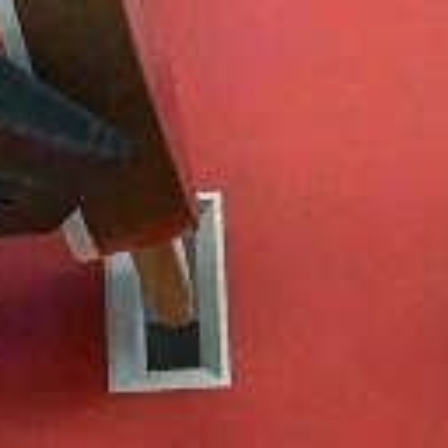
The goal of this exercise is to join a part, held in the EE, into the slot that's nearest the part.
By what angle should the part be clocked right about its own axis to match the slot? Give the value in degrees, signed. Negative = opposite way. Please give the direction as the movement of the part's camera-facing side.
-8
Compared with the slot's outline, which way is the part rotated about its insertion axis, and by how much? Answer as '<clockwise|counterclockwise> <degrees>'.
counterclockwise 8
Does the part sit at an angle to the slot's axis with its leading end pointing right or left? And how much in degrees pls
7° right
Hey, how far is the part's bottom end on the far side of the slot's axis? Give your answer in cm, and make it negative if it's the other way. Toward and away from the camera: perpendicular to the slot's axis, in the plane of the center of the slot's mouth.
-0.06
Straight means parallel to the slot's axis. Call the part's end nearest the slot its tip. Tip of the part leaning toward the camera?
Yes
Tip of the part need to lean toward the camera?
No
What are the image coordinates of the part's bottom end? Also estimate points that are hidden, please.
(172, 283)
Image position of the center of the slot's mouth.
(165, 291)
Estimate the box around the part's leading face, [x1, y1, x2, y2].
[149, 234, 194, 332]
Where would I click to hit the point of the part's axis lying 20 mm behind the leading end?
(111, 106)
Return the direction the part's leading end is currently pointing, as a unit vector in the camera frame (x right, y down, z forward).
[0.19, 0.59, 0.78]
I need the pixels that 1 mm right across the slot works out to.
15.0
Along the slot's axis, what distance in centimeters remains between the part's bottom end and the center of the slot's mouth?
0.27 cm
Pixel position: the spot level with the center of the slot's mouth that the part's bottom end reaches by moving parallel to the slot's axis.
(174, 298)
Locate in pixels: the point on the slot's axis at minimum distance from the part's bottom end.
(163, 276)
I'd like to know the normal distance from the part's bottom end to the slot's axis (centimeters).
0.08
